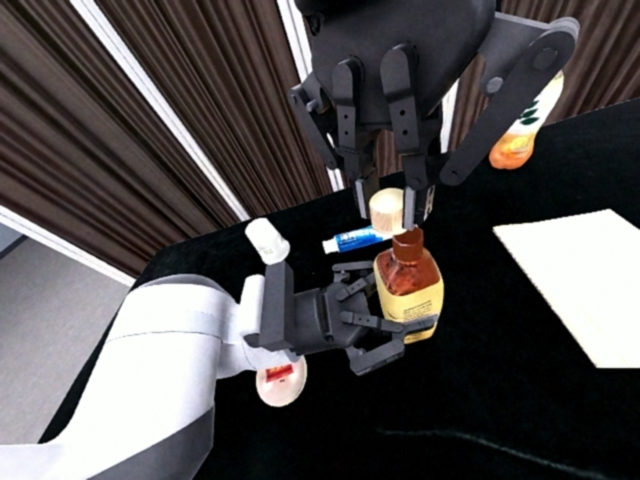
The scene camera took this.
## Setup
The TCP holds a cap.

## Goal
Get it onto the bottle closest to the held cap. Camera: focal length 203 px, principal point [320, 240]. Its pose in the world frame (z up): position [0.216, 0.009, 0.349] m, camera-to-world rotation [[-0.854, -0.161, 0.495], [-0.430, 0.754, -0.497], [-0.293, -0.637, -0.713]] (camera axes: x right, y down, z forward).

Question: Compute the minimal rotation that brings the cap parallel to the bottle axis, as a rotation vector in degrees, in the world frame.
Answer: [-1, -1, 0]
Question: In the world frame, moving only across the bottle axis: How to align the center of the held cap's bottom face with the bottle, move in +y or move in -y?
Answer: +y
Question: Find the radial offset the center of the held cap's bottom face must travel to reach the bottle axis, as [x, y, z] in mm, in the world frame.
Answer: [-14.6, 7.2, 0.0]
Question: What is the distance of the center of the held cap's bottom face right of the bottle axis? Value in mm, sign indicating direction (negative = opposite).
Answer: -13
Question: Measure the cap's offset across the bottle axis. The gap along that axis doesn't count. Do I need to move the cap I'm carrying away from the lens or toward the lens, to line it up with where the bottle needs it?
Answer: I need to move it toward the lens.
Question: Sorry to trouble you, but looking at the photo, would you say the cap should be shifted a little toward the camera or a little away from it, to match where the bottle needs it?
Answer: toward
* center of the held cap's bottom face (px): [391, 222]
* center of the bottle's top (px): [407, 234]
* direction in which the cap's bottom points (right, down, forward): [0.30, 0.65, 0.70]
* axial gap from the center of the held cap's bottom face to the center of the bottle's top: 4 mm
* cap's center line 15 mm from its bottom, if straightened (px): [390, 209]
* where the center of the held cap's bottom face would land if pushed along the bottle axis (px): [391, 226]
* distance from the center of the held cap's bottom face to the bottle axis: 16 mm
